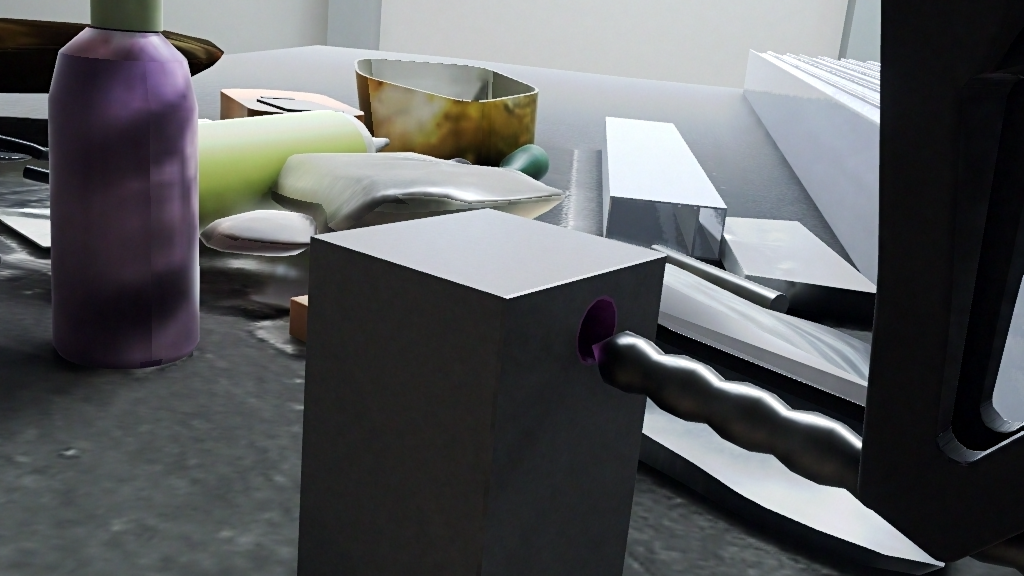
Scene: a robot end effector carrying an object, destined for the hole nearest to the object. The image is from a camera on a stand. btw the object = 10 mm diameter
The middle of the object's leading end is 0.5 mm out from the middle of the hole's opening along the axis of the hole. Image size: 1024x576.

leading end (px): [591, 345]
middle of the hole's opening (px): [597, 330]
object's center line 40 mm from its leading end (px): [794, 437]
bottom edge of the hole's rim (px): [586, 362]
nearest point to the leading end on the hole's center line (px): [599, 331]
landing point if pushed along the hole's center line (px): [589, 345]
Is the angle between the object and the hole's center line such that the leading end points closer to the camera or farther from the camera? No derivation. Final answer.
farther
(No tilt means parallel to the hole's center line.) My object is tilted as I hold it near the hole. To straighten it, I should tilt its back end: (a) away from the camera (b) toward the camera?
a
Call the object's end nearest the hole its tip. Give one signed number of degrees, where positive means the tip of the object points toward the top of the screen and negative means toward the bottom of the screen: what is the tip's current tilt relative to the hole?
5
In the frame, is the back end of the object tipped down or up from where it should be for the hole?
down
